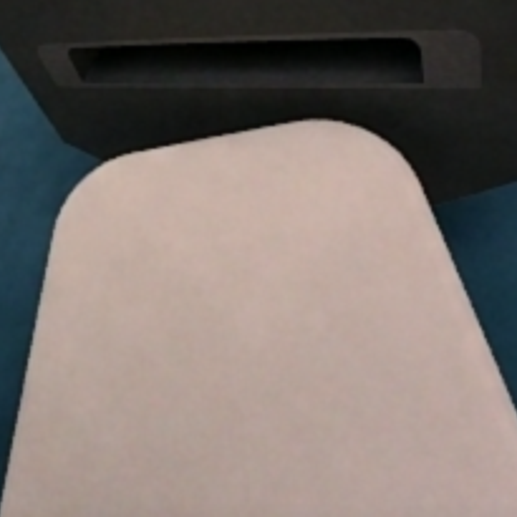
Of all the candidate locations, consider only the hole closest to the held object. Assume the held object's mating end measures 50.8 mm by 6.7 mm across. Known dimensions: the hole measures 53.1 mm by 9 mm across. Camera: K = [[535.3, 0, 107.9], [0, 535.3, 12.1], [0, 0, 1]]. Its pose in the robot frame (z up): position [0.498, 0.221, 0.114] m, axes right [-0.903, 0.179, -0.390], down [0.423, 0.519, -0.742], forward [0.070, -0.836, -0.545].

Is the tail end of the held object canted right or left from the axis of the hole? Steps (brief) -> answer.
Leading end at (214, 145)
30 mm back along its center line: (230, 360)
If it were straight, that would be at (165, 355)
The difference has a component of 63.2 px right
At about 9.13 px/mm, that's 63.2 / 9.13 = 6.9 mm
Its tail end leans asin(6.9 / 30) = 13° that way, so its leading end points left
Final answer: right
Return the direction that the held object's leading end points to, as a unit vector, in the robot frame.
[-0.29, -0.96, -0.02]
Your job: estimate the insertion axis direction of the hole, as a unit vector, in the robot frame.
[-0.53, -0.85, 0.00]
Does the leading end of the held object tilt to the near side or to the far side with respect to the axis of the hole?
far side
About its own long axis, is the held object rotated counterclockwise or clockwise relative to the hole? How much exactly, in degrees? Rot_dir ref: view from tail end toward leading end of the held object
2° counterclockwise
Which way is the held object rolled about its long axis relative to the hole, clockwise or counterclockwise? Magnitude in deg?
2° counterclockwise
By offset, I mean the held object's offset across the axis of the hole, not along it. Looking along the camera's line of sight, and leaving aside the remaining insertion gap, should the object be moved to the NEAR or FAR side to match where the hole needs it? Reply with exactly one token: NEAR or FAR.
NEAR
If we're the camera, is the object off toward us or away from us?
away from us
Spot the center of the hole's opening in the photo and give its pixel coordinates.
(220, 63)
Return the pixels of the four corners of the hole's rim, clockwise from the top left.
(62, 47), (421, 34), (423, 83), (83, 83)
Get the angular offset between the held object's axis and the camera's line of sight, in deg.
51
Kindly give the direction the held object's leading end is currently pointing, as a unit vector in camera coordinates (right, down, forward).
[0.10, -0.60, 0.79]
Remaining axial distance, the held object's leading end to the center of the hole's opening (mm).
7.1 mm
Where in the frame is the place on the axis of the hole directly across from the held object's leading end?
(210, 99)
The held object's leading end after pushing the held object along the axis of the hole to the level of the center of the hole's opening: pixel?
(222, 110)
